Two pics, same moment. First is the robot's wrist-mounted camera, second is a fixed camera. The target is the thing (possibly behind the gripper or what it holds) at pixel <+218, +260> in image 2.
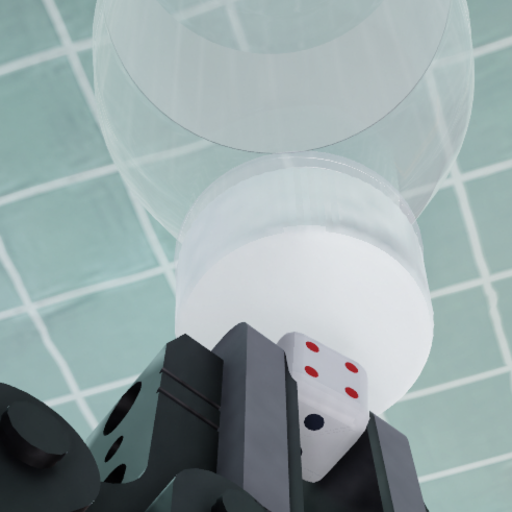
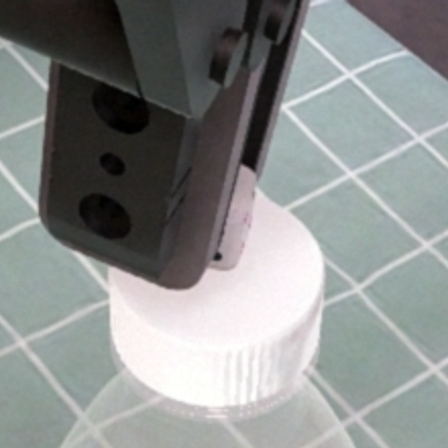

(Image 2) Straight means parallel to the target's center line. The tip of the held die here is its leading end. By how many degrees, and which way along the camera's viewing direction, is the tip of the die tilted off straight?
5° toward the camera
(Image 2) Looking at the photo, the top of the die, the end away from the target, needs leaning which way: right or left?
left
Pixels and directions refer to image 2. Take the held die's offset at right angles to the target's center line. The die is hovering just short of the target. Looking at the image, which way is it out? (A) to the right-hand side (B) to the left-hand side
B
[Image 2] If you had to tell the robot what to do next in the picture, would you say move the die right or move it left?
I'd say move it right.
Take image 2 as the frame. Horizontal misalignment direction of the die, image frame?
left
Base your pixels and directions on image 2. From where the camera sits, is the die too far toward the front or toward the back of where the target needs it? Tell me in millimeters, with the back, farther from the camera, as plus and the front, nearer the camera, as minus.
-0.6 mm
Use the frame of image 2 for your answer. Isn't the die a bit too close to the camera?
Yes
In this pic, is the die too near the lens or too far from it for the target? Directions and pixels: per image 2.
Too near
